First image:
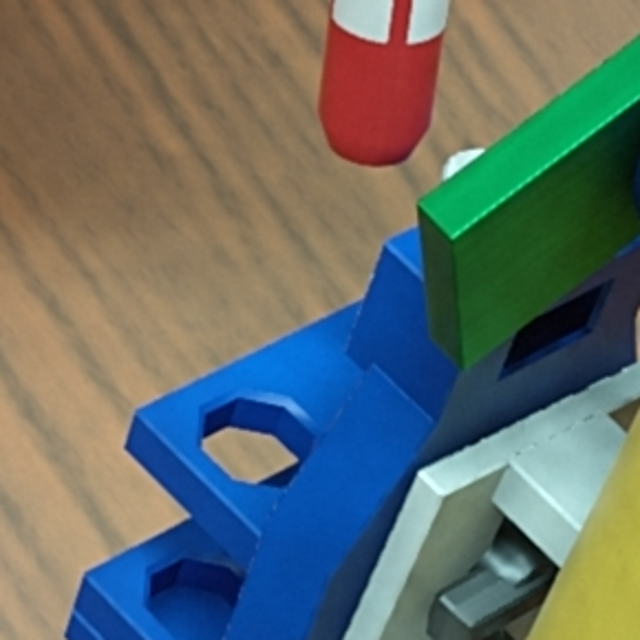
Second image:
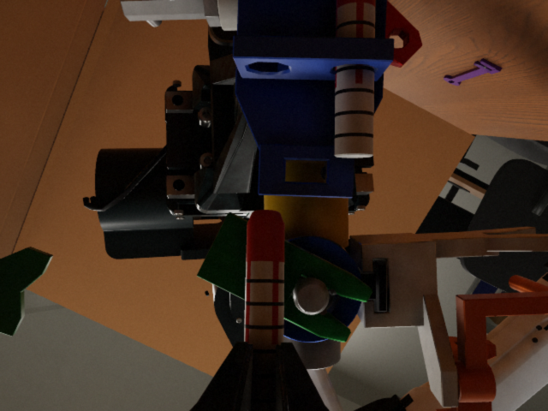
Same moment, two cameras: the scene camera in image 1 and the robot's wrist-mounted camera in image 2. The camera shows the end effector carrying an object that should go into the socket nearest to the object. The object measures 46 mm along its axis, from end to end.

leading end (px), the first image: (369, 146)
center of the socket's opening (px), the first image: (260, 438)
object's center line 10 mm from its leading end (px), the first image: (384, 36)
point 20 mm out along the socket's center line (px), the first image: (322, 271)
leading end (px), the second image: (266, 212)
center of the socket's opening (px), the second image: (268, 68)
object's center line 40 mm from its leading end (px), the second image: (262, 389)
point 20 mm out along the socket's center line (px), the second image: (267, 153)
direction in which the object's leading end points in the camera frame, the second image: [0.01, -0.98, 0.19]
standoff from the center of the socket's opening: 34.1 mm
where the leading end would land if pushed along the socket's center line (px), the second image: (268, 68)
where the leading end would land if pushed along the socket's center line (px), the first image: (261, 438)

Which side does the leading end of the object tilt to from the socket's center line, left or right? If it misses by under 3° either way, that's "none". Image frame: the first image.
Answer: right

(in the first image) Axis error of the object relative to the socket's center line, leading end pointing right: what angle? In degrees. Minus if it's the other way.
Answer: 11

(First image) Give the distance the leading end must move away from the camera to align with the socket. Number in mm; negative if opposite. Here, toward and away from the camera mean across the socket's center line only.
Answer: 0.0

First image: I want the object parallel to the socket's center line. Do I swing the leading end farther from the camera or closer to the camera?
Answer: farther

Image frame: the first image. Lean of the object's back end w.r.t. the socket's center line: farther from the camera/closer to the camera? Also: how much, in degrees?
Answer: farther, 8°
